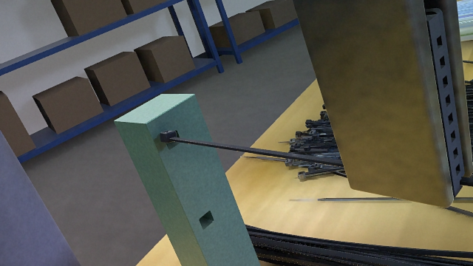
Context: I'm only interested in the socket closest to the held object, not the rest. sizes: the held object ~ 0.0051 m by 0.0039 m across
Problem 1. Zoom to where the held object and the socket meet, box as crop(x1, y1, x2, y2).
crop(120, 80, 220, 180)
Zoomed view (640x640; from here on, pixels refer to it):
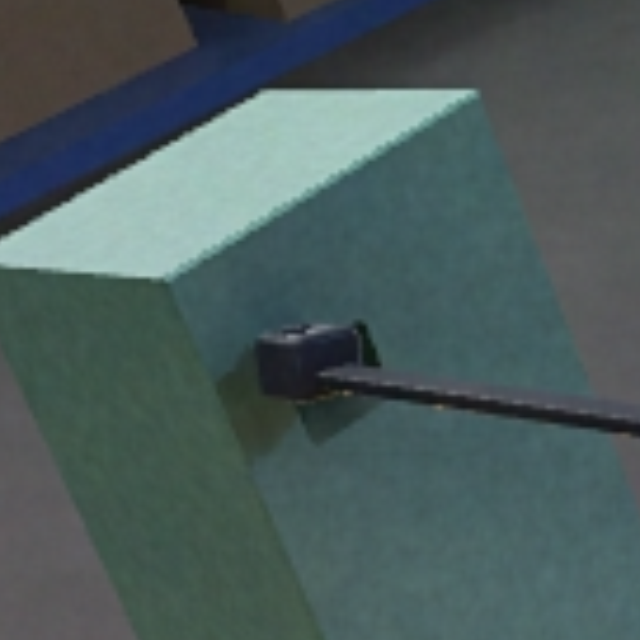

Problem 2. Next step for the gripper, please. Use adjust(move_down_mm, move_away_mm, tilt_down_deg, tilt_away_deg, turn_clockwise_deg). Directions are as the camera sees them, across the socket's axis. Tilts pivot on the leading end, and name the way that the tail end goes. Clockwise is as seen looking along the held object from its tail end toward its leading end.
adjust(1.2, 4.5, -1, 1, -17)

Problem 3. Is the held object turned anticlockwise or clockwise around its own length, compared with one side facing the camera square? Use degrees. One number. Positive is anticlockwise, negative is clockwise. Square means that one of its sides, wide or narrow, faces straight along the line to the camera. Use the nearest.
19

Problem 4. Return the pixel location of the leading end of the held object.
(285, 358)

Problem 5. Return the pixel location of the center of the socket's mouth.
(338, 382)

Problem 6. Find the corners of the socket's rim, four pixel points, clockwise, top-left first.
(279, 369), (362, 316), (394, 395), (313, 449)

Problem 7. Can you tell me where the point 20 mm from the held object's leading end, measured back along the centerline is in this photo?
(475, 384)

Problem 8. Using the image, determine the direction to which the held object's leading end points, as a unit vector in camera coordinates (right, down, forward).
[-0.67, -0.07, 0.74]

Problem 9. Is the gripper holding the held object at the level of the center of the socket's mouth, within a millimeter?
yes

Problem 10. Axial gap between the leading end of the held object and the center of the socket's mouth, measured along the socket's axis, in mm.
0 mm

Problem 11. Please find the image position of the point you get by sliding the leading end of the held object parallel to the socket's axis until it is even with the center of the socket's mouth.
(281, 357)
